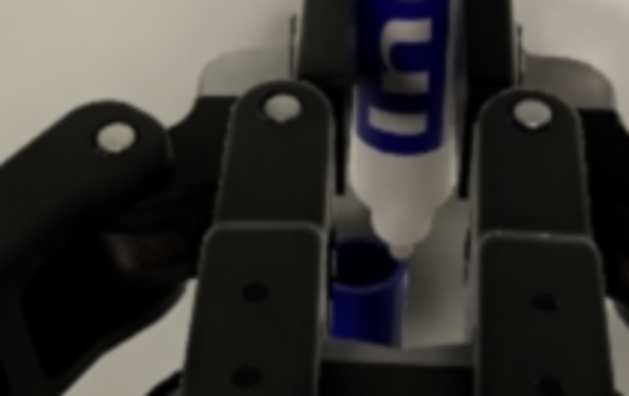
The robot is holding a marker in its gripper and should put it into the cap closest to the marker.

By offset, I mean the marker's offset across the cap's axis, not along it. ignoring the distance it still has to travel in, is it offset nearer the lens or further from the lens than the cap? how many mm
nearer the lens, 6.6 mm
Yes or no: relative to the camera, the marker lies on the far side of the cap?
No
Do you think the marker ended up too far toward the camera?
Yes
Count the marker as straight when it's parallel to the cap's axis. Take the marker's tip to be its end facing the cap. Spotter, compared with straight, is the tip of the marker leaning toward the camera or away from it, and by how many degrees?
Away from the camera, 16°
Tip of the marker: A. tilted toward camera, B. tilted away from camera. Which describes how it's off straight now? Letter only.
B
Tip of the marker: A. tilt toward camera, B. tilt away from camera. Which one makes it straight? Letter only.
A
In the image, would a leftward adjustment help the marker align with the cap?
Yes
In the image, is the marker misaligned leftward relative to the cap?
No
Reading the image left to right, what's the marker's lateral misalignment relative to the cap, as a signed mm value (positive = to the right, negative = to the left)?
+7.7 mm
